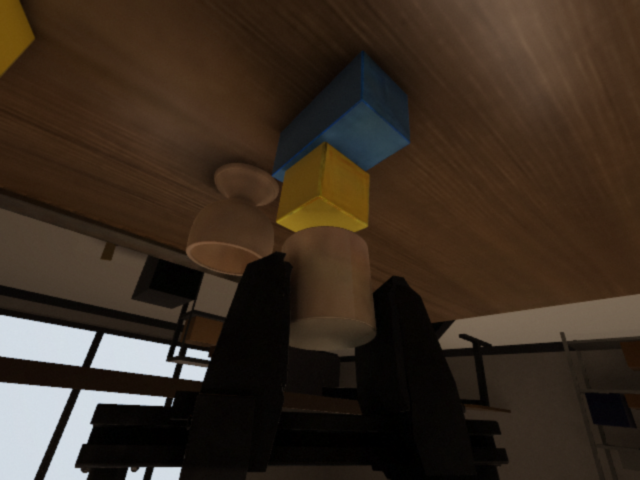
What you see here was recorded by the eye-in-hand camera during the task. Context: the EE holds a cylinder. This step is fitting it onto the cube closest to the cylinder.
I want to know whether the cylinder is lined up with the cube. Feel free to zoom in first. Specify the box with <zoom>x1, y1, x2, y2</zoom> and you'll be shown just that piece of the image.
<zoom>190, 120, 500, 430</zoom>
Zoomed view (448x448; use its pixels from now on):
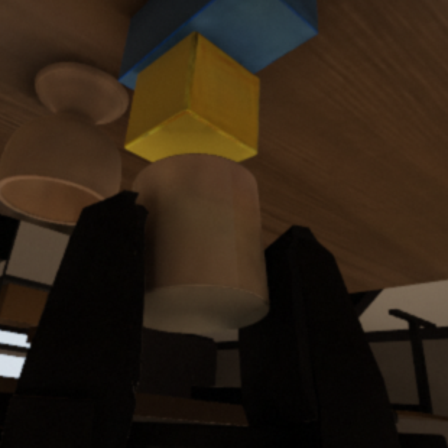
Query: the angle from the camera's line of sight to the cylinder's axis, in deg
57
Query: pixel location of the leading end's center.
(194, 190)
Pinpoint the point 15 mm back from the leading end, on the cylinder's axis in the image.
(195, 246)
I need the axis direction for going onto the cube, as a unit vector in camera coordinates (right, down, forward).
[0.09, -0.88, 0.47]
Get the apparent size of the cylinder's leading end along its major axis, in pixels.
124
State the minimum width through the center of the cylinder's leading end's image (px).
68
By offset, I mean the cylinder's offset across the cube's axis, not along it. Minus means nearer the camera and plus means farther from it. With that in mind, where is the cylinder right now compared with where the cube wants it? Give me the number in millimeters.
-17.2 mm
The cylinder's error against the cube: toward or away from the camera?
Toward
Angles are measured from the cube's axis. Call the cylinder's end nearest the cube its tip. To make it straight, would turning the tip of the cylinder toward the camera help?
Yes
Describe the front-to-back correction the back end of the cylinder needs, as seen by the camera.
Leaning away from the camera
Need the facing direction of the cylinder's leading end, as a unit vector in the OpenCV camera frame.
[0.00, -0.82, 0.58]
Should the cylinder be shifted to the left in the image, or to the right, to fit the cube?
It should be shifted to the left.
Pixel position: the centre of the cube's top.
(189, 151)
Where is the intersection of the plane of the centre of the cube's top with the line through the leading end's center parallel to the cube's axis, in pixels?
(201, 118)
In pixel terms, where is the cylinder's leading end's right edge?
(256, 191)
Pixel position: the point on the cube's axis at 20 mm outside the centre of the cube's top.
(183, 213)
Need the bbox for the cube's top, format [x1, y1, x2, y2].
[121, 109, 260, 183]
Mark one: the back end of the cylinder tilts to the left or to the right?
right
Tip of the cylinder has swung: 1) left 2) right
1
